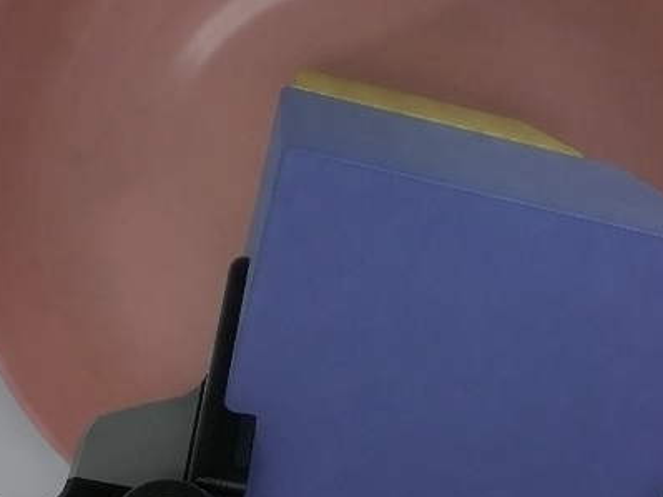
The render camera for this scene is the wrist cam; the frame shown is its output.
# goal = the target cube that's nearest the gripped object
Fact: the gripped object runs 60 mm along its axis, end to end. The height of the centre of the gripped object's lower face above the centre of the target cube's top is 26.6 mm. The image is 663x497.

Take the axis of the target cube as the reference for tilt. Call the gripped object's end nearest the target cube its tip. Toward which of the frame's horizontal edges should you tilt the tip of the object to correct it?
Toward the bottom edge
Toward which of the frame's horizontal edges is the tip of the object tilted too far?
Toward the top edge
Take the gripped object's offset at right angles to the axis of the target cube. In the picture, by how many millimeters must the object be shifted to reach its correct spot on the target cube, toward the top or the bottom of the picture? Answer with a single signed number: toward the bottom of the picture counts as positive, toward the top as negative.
+2.6 mm
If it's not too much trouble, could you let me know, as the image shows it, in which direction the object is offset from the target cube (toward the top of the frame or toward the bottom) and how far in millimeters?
Toward the top of the frame, 2.6 mm
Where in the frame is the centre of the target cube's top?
(404, 267)
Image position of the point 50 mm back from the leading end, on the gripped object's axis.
(457, 406)
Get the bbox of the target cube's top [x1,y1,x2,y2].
[227, 83, 588, 434]
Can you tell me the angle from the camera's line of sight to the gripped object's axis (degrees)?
18.7°
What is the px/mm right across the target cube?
5.0
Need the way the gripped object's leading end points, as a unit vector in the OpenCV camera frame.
[-0.07, -0.30, 0.95]
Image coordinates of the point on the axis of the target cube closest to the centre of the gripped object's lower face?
(417, 304)
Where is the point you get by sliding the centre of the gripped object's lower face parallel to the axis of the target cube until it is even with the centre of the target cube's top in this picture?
(397, 255)
